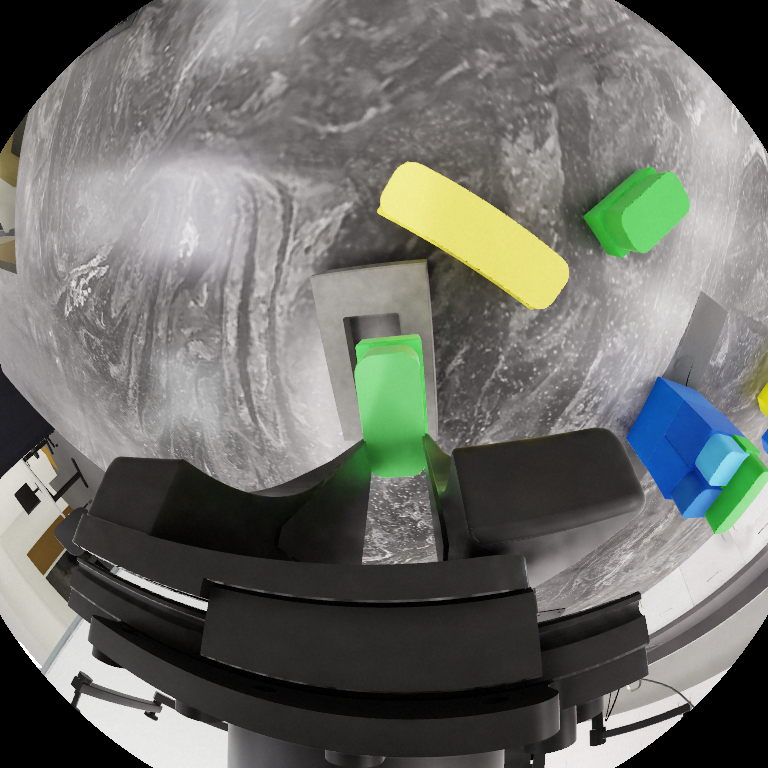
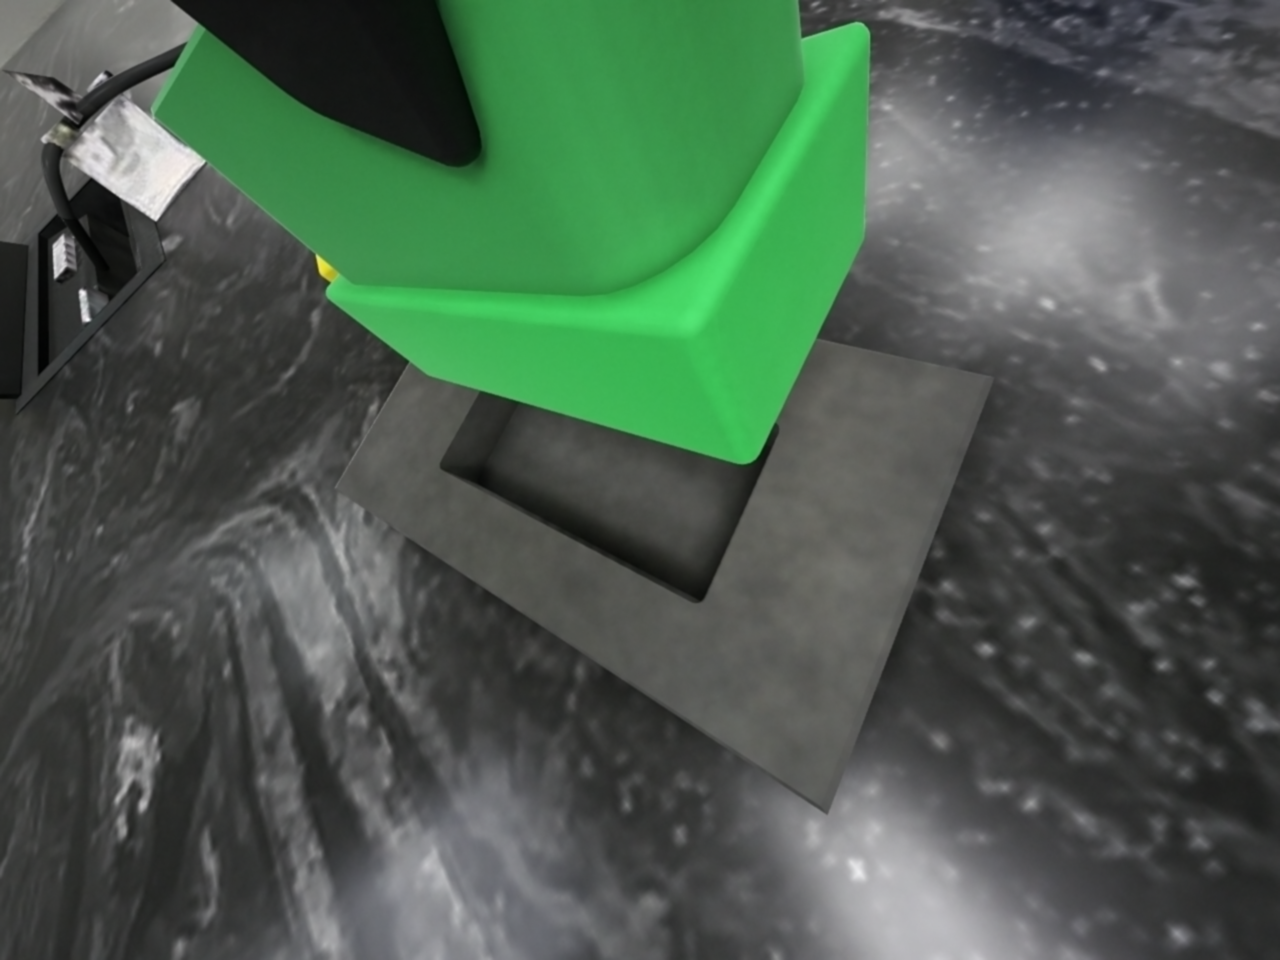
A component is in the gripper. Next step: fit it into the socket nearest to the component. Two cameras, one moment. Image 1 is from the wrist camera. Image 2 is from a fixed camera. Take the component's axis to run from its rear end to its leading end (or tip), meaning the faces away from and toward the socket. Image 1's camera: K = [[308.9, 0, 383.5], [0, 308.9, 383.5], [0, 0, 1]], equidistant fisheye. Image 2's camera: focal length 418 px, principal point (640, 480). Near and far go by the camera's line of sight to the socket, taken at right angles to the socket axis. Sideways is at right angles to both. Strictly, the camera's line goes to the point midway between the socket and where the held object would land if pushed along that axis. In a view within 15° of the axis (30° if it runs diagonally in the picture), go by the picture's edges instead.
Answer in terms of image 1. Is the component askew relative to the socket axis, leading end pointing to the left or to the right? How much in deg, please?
left, 1°
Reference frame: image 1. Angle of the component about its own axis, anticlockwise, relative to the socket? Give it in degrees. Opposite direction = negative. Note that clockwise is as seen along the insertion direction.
0
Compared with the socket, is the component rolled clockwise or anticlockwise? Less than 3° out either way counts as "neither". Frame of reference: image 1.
neither
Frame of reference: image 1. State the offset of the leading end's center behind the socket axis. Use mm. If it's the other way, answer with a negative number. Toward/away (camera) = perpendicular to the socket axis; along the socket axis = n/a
+0.1
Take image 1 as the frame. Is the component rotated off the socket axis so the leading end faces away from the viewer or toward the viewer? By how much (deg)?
away, 12°
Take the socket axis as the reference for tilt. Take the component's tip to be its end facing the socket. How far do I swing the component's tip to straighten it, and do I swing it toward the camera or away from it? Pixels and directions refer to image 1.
12°, toward the camera
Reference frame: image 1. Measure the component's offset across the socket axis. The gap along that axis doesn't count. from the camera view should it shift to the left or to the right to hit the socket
to the left
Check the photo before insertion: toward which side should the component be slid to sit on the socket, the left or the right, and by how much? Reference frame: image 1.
The left, 15.4 mm
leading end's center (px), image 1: (395, 393)
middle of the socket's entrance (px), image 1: (377, 365)
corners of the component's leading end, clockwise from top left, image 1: (360, 339), (419, 333), (427, 441), (374, 445)
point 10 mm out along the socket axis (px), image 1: (374, 372)
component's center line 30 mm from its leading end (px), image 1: (393, 413)
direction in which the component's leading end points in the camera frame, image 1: [0.07, -0.28, 0.96]
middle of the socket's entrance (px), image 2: (587, 448)
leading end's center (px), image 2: (595, 320)
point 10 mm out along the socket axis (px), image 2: (563, 429)
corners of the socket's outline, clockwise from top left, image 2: (508, 340), (782, 424), (700, 607), (437, 467)
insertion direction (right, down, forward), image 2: [0.31, 0.28, 0.91]
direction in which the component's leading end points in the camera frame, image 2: [0.41, 0.44, 0.80]
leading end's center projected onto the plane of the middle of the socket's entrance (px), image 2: (644, 396)
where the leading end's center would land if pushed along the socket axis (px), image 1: (400, 374)
